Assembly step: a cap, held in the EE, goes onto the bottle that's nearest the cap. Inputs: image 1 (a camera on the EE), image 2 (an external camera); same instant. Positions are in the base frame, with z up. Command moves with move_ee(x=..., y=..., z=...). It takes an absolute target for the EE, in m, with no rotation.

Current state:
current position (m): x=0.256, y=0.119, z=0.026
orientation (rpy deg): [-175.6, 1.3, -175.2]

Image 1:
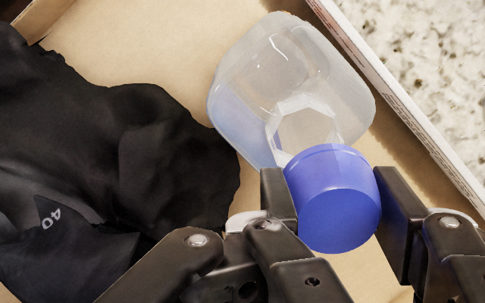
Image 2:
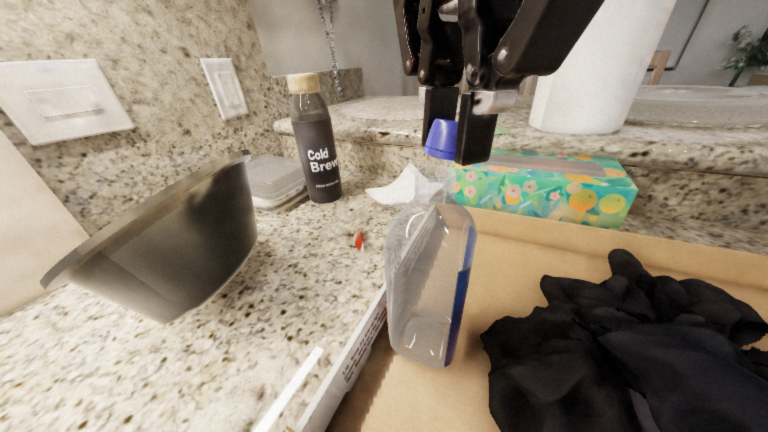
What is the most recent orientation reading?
[-175.6, 1.3, -175.2]

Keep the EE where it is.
move_ee(x=0.256, y=0.119, z=0.026)
